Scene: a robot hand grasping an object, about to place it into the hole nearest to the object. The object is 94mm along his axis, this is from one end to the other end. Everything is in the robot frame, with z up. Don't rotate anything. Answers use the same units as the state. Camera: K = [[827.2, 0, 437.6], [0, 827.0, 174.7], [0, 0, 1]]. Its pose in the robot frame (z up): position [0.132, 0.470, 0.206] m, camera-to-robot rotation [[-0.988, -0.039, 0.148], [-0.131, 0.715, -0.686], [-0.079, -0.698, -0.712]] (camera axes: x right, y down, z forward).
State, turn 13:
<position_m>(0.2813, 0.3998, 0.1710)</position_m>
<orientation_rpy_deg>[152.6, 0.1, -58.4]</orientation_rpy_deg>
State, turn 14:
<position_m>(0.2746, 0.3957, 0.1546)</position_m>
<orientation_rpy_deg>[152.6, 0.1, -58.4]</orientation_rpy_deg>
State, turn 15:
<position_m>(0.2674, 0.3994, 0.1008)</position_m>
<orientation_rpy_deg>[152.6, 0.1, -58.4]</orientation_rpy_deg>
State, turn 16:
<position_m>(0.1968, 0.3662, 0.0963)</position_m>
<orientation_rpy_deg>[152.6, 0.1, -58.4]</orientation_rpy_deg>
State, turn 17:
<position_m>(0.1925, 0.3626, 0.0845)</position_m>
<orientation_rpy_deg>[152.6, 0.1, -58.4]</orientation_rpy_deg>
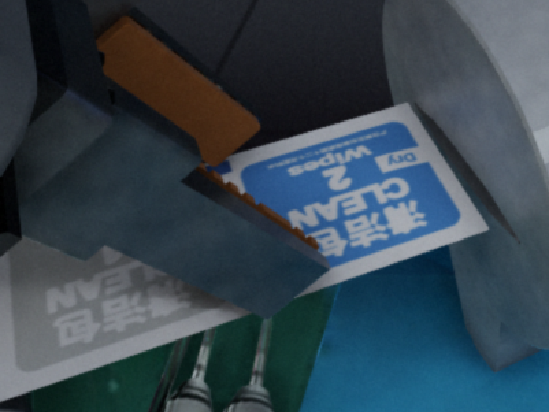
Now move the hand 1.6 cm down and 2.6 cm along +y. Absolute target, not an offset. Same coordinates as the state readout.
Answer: (0.1925, 0.3886, 0.0685)

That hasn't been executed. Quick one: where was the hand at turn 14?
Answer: (0.2746, 0.3957, 0.1546)

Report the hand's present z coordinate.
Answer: 0.0845

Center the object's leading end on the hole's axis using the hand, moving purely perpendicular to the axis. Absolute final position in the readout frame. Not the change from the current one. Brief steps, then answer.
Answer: Now at (0.1925, 0.3626, 0.0845)
Move by (-0.0020, 0.0031, -0.0001)
x: 0.1925 - 0.0020 = 0.1905
y: 0.3626 + 0.0031 = 0.3657
z: 0.0845 - 0.0001 = 0.0844
=> (0.1905, 0.3657, 0.0844)

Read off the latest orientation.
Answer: [152.6, 0.1, -58.4]
